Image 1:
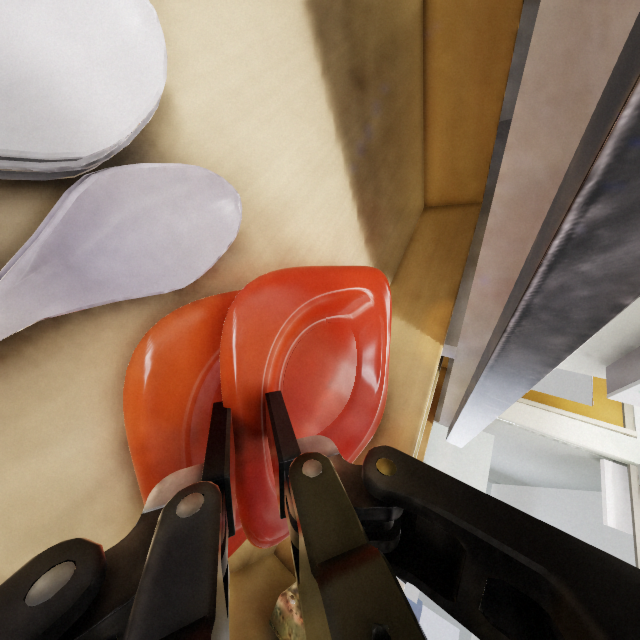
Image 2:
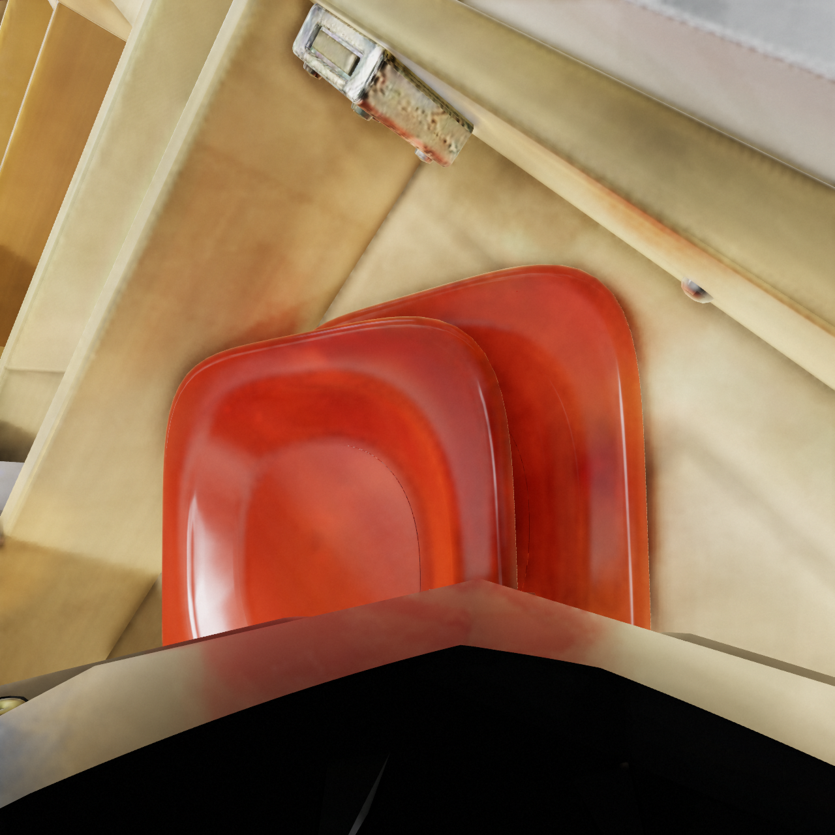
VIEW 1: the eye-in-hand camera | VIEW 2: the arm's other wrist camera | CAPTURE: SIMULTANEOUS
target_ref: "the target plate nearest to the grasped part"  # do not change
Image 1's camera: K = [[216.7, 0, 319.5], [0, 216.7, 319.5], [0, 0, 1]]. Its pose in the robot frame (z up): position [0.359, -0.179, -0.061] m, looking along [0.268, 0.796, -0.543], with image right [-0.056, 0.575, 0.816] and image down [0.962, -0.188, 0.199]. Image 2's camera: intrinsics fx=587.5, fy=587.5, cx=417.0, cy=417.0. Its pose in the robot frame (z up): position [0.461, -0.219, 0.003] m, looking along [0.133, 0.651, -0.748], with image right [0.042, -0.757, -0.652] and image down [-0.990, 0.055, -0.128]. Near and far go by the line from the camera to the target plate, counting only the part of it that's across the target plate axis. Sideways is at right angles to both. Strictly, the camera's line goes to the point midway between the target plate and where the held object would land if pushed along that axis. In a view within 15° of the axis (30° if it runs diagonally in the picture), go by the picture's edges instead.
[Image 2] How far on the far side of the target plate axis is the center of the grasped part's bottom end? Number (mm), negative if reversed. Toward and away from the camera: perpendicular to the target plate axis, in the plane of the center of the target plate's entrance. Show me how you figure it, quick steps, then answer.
Image 2: leading end at [326, 560], target plate at [400, 519]
Image 1: leading end at [325, 377], target plate at [291, 404]
Let g be the gap along the axis, d the offset away from image 2's camera, and s the offset downward in image 2
s ≈ 12.5 mm
In image 2 it looks 24.7 mm out along the axis: 0.67 g + 0.74 d - 0.03 s = 24.7
In image 1 it looks -25.9 mm across the axis (down is positive): -0.78 d - 0.63 s = -25.9
Solving: g = 11.9 mm, d = 23.1 mm
=> 23.1
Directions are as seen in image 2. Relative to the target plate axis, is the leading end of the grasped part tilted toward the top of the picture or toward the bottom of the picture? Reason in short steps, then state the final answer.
Leading end at [326, 560]
10 mm back along its center line: [305, 564]
If it were straight, that would be at [303, 561]
The difference has a component of 3.1 px toward the bottom of the picture
At about 3.17 px/mm, that's 3.1 / 3.17 = 1.0 mm
Its tail end leans asin(1.0 / 10) = 6° that way, so its leading end points toward the top of the picture
=> Up
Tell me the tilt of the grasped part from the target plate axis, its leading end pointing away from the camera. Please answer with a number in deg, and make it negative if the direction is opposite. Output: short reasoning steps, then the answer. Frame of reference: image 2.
Leading end at [326, 560]
10 mm back along its center line: [305, 564]
If it were straight, that would be at [303, 561]
The difference has a component of 1.8 px nearer to the camera
At about 1.96 px/mm, that's 1.8 / 1.96 = 0.9 mm
Its tail end leans asin(0.9 / 10) = 5° that way, so its leading end points further from the camera
=> 5
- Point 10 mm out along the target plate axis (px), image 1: [303, 410]
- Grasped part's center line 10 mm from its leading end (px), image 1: [337, 381]
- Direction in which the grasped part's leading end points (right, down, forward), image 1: [-0.76, -0.13, 0.64]
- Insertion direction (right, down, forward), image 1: [-0.82, -0.20, 0.54]
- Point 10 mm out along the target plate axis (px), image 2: [378, 519]
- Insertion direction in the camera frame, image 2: [0.65, 0.13, 0.75]
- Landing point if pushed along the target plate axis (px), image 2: [352, 558]
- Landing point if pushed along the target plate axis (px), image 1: [312, 371]
